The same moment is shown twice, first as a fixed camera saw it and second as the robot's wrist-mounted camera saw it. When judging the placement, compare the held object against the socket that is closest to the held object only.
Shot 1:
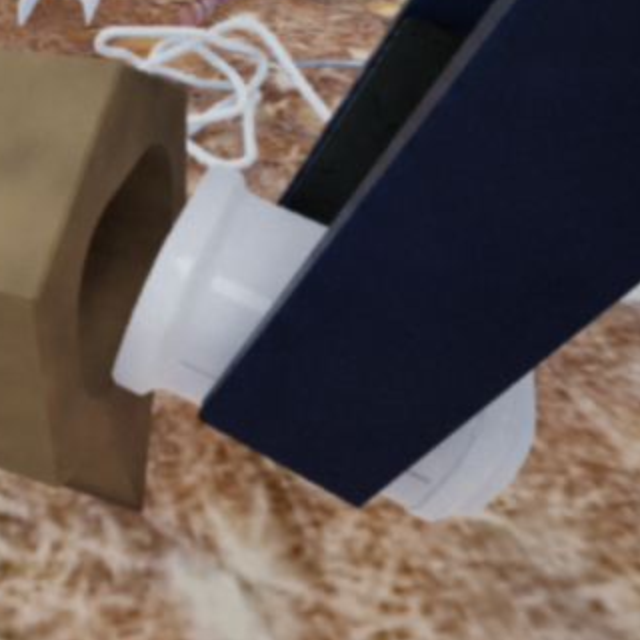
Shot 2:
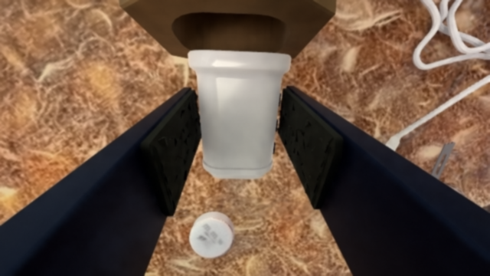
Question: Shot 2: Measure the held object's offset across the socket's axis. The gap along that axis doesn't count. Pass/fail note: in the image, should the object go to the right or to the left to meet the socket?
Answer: To the left
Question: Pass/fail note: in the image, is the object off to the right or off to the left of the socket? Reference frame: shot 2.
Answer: Off to the right
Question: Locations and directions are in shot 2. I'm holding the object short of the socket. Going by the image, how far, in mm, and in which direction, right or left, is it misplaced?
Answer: 3 mm, right
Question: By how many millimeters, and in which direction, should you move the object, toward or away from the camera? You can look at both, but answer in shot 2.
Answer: 2 mm toward the camera
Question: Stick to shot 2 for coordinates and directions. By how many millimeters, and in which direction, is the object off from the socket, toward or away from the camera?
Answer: 2 mm away from the camera
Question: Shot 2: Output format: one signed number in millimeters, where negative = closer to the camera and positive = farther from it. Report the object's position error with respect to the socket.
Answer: 2
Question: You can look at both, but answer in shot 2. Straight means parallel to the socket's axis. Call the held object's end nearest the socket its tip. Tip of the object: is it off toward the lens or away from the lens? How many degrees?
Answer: Toward the lens, 16°
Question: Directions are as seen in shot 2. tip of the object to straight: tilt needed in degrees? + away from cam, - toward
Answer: +16°
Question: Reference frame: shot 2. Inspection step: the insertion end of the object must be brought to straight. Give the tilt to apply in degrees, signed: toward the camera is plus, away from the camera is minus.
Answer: -16°
